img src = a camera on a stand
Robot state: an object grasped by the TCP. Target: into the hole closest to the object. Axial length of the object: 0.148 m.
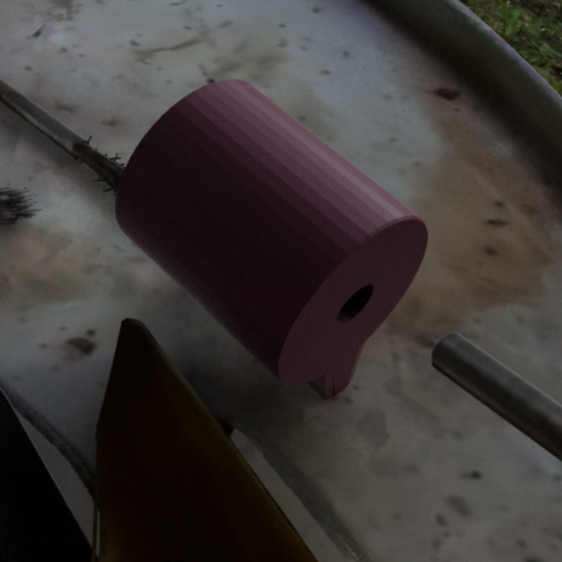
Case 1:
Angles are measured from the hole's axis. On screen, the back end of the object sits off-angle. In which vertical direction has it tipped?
Up
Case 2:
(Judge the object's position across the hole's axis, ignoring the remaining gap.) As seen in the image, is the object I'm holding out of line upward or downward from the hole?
upward
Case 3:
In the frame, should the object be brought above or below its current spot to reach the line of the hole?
Below
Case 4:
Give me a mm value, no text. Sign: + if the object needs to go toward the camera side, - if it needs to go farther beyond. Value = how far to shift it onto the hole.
-6.3
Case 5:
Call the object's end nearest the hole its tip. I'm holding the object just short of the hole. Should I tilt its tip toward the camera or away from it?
Toward the camera.
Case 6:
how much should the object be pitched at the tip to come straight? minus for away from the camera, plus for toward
+9°
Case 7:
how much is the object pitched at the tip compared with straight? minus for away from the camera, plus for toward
-9°
